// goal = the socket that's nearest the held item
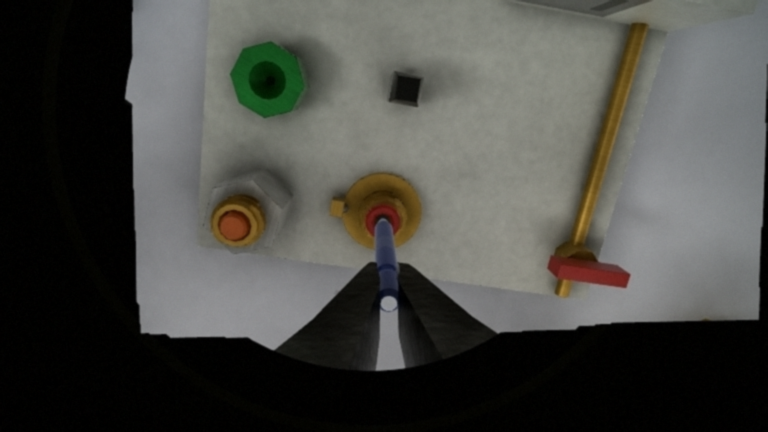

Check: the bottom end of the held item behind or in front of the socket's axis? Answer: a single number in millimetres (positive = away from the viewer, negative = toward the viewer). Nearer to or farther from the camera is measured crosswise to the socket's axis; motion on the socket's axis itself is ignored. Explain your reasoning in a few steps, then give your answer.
Leading end at [383, 221], socket at [383, 222]
Gap along the axis ≈ 22.8 mm
Pushed straight in, it lands at [381, 209]
Its miss has a component of 13.8 px toward the viewer
Scale that way ≈ 1.9 px/mm
Offset = 13.8 / 1.9 = 7.3 mm
Answer: -7.3
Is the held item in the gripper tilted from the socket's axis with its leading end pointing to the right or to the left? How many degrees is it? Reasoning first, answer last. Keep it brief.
Leading end at [383, 221]
50 mm back along its center line: [386, 265]
If it were straight, that would be at [387, 262]
The difference has a component of 1.4 px to the left
At about 2.89 px/mm, that's 1.4 / 2.89 = 0.5 mm
Its back end leans asin(0.5 / 50) = 1° that way, so its leading end points to the right
Answer: 1° right
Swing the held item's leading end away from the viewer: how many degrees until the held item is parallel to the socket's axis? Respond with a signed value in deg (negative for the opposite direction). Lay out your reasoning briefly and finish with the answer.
If it were straight, the held item would be seen about 16° from end-on
It's seen about 18° from end-on
Its back end leans 18 - 16 = 2° away from the viewer, so its leading end points toward the viewer
Answer: 2
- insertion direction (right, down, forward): [-0.03, -0.27, 0.96]
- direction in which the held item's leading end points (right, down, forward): [-0.02, -0.29, 0.96]
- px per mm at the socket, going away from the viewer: 1.9
